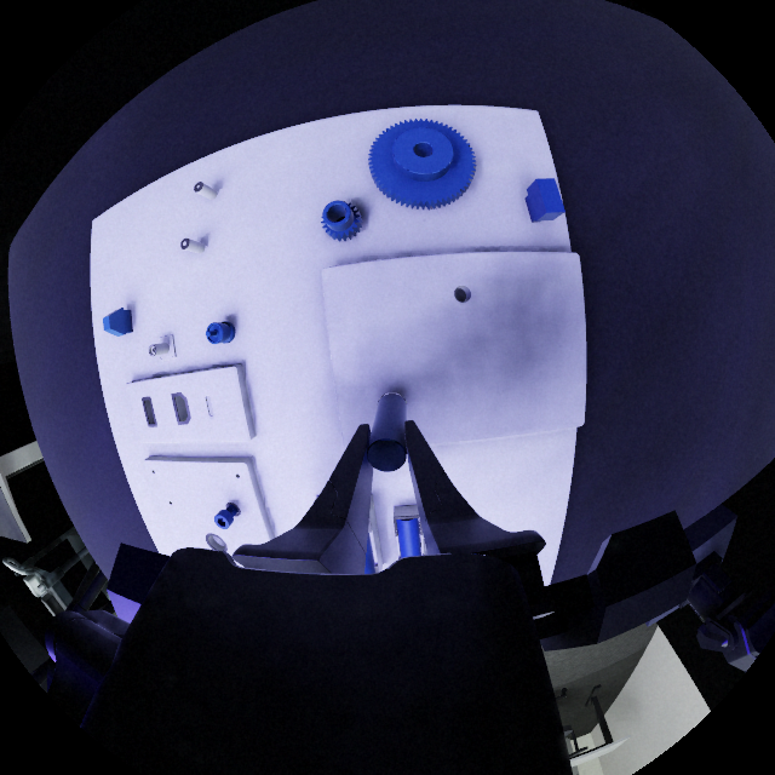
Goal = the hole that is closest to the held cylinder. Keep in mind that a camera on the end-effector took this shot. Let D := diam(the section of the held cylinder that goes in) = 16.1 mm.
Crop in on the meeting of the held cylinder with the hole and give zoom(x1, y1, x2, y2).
zoom(320, 370, 450, 500)
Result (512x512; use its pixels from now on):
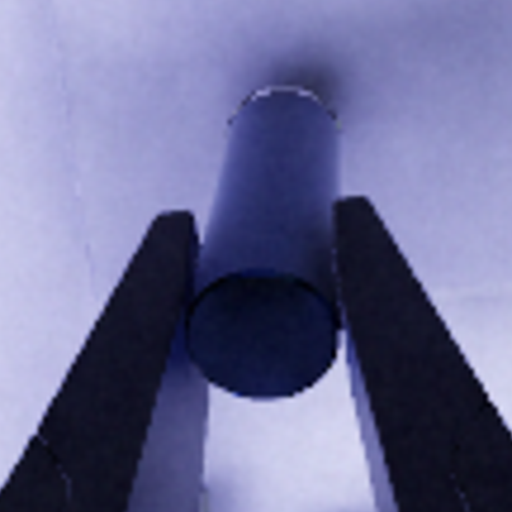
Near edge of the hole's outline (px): (295, 88)
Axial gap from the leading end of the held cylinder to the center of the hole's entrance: 4.4 mm
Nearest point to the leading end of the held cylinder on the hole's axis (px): (282, 154)

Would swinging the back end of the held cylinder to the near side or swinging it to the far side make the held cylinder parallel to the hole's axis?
Near side

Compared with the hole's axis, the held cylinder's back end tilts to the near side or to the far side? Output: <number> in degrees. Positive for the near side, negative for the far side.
-8
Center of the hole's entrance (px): (284, 145)

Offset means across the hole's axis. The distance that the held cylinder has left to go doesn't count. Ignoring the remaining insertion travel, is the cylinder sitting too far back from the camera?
No.

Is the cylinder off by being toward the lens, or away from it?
Toward the lens, 1.5 mm.
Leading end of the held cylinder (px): (284, 143)
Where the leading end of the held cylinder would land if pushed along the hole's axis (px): (285, 135)
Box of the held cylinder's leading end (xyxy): [226, 89, 342, 196]
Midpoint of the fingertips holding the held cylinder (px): (255, 233)

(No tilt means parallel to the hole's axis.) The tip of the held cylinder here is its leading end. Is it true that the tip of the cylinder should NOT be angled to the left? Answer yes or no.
yes

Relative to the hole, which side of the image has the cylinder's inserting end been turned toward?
Left
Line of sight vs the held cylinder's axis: 24°
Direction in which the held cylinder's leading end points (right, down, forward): [0.06, -0.35, 0.94]
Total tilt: 8°
